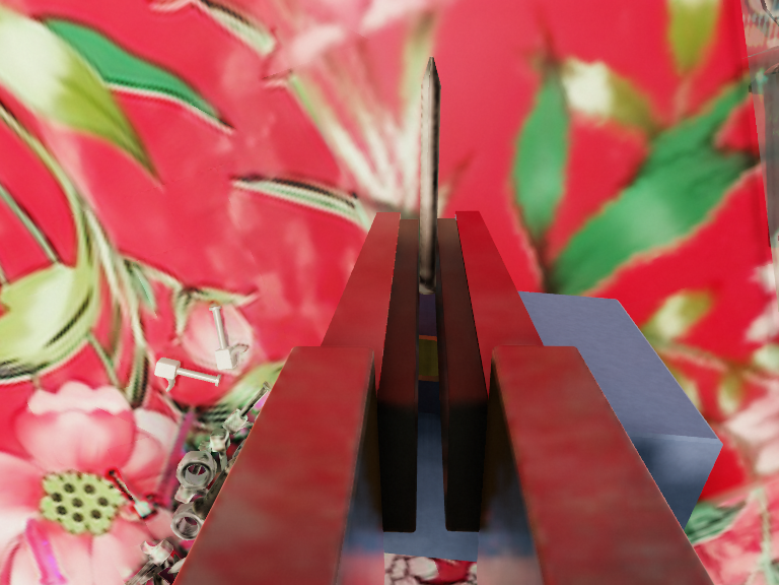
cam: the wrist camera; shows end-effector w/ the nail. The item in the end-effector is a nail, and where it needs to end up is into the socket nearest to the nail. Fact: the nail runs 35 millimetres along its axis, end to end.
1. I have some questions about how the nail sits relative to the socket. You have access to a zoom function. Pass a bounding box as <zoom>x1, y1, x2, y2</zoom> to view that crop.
<zoom>180, 50, 580, 450</zoom>
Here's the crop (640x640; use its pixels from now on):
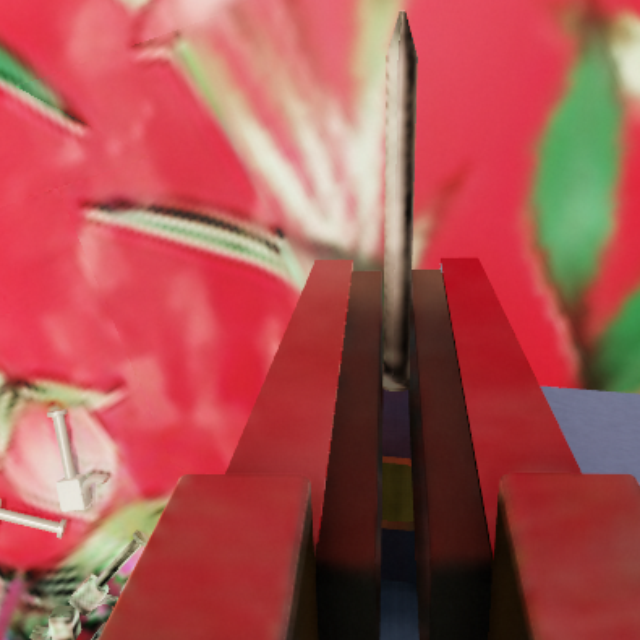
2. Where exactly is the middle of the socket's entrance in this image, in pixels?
(392, 490)
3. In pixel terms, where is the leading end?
(396, 380)
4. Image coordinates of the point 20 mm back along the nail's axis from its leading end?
(399, 190)
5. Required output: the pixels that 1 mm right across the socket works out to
10.3
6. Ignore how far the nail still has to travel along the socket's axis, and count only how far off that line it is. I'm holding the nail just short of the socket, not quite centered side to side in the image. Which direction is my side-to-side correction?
Rightward.
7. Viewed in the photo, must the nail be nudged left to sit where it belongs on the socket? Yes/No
No
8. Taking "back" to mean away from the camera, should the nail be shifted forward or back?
forward
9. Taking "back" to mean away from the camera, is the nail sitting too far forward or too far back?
too far back
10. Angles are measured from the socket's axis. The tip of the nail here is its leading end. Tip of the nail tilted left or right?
Right
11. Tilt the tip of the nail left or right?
Left
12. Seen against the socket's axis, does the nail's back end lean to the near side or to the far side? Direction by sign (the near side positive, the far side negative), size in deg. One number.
6.5
